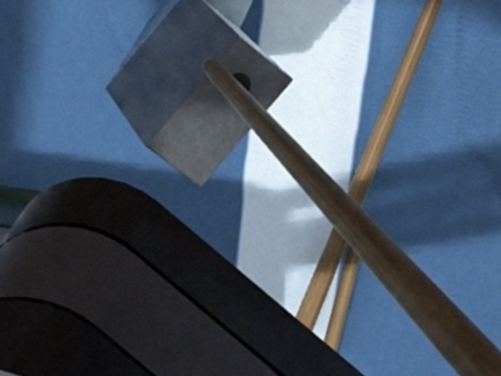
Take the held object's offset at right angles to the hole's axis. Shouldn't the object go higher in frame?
No

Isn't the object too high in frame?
Yes

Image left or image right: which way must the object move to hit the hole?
Image right

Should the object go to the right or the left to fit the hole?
It should go to the right.
